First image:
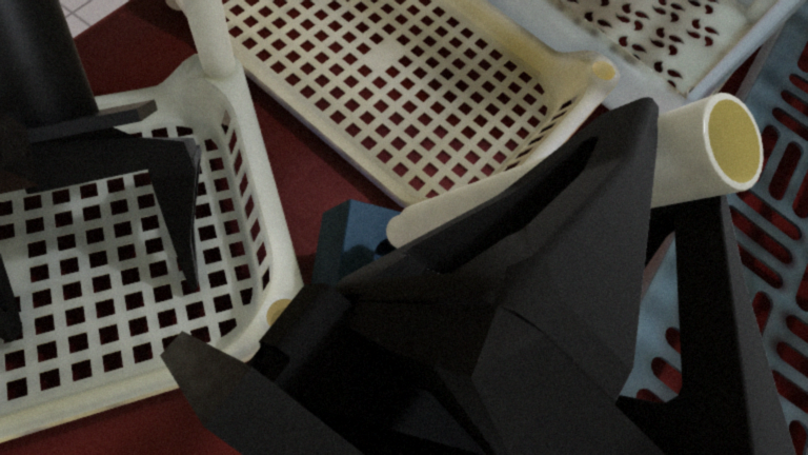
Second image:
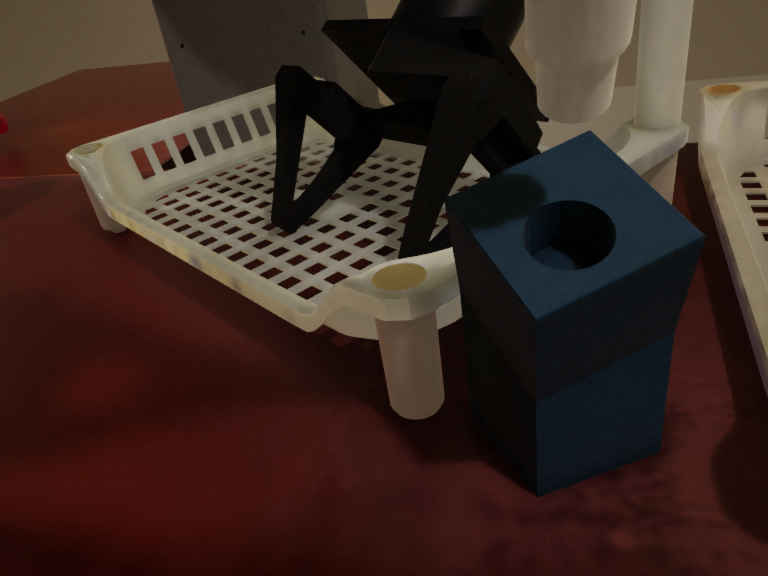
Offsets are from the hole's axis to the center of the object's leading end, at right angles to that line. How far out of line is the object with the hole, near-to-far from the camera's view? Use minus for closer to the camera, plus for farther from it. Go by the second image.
+13.0 mm
